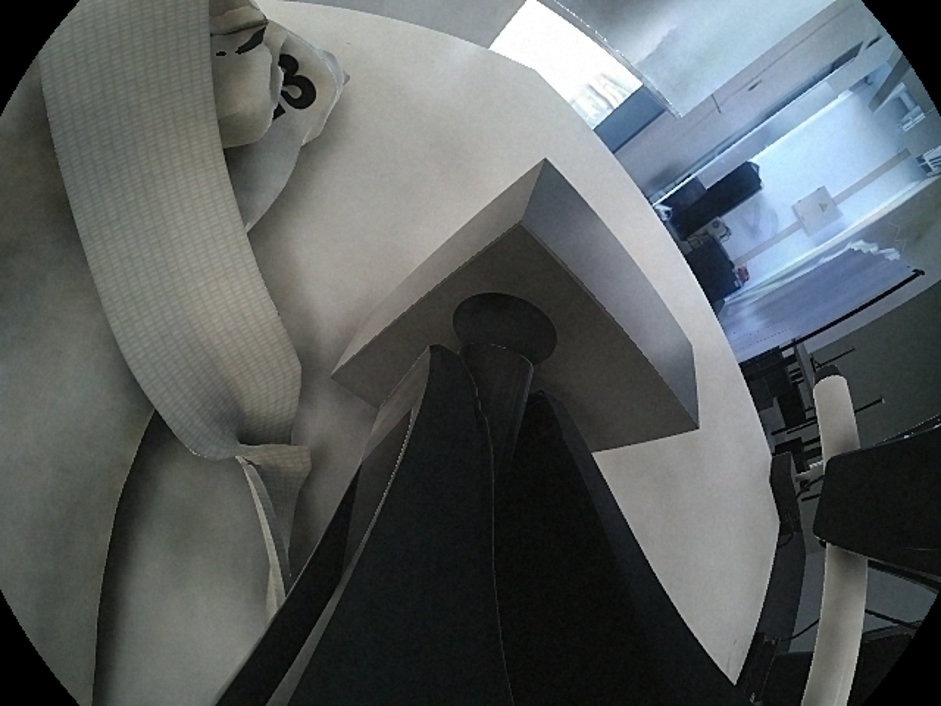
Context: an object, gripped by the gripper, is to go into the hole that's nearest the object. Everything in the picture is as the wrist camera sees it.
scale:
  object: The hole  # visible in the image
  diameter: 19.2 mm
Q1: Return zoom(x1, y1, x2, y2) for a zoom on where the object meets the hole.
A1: zoom(400, 270, 620, 490)
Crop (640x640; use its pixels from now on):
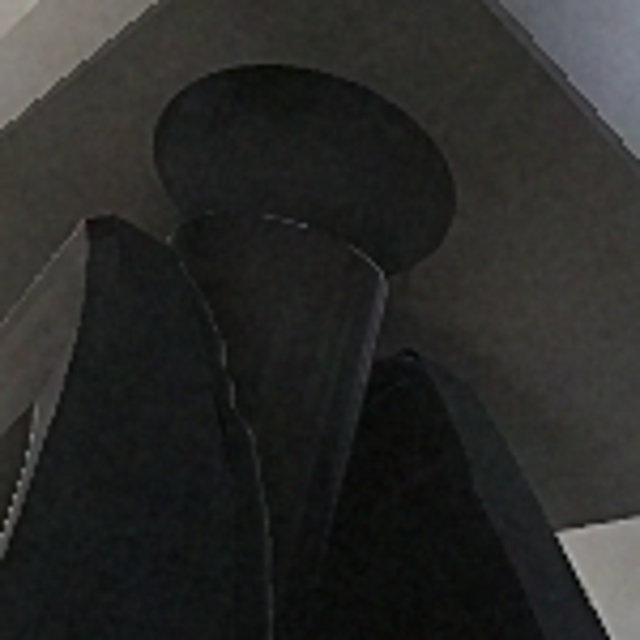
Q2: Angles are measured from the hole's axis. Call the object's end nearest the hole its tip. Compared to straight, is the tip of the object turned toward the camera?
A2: Yes
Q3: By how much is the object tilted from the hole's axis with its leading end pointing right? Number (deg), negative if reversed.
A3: -3
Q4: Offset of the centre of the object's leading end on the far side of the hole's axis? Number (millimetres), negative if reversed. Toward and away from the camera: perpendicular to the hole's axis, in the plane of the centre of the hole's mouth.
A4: +4.9
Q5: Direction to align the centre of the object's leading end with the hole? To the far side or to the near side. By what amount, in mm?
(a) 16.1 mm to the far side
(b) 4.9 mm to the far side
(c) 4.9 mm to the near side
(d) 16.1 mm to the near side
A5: c
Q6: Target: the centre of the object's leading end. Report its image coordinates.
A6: [278, 268]
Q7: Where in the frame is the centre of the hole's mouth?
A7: [301, 184]
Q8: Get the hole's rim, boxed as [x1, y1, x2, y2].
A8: [153, 65, 456, 282]
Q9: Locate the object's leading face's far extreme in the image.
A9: [264, 309]
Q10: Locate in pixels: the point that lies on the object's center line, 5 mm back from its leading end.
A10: [258, 340]
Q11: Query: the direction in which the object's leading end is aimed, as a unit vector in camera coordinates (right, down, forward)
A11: [0.27, -0.87, 0.42]
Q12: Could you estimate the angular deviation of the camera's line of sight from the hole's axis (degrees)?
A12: 50
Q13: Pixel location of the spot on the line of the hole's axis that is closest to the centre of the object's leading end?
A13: [289, 221]
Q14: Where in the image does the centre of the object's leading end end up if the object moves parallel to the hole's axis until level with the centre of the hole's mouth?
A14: [289, 232]
